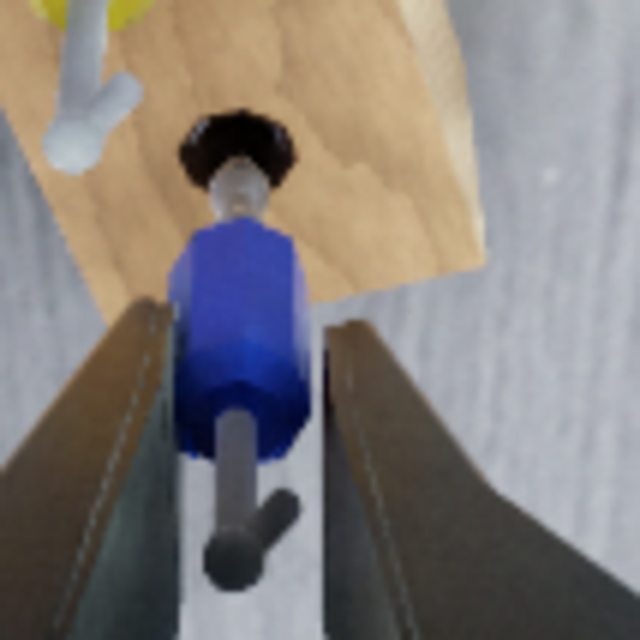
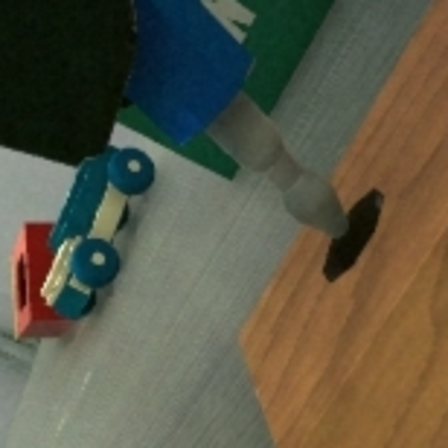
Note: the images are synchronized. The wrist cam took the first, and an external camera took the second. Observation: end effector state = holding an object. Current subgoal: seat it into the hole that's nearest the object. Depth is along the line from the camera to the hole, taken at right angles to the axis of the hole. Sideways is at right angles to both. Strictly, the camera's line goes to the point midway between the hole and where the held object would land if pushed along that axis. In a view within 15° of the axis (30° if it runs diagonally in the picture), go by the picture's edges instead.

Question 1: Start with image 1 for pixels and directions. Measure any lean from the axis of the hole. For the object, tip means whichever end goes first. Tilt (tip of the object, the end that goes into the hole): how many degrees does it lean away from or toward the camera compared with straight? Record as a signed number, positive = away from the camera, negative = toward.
17°
